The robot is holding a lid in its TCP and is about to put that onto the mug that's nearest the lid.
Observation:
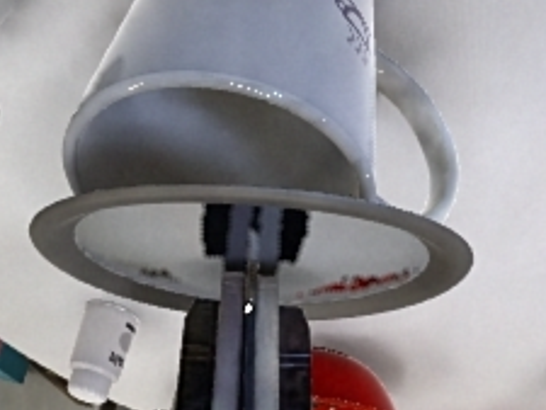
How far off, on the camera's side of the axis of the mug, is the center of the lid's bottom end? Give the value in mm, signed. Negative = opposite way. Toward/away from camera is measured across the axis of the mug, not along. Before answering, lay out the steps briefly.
Leading end at [249, 263], mug at [211, 200]
Gap along the axis ≈ 19.5 mm
Pushed straight on, it lands at [261, 197]
Its miss has a component of 12.8 px towards the camera
Scale that way ≈ 2.4 px/mm
Offset = 12.8 / 2.4 = 5.3 mm
Answer: 5.3
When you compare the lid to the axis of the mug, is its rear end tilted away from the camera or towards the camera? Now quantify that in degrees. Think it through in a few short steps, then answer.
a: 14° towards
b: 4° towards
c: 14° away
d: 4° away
Leading end at [249, 263]
10 mm back along its center line: [246, 305]
If it were straight, that would be at [243, 300]
The difference has a component of 5.3 px away from the camera
At about 2.08 px/mm, that's 5.3 / 2.08 = 2.5 mm
Its rear end leans asin(2.5 / 10) = 14° that way, so its leading end points towards the camera
Answer: c
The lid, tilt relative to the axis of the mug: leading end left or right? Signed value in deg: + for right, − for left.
-7
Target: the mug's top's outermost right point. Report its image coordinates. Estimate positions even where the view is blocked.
[367, 231]
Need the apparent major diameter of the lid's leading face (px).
374
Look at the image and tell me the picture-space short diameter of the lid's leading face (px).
113
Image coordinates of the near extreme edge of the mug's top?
[231, 80]
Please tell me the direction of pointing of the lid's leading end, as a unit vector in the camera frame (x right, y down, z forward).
[0.08, -0.82, 0.56]
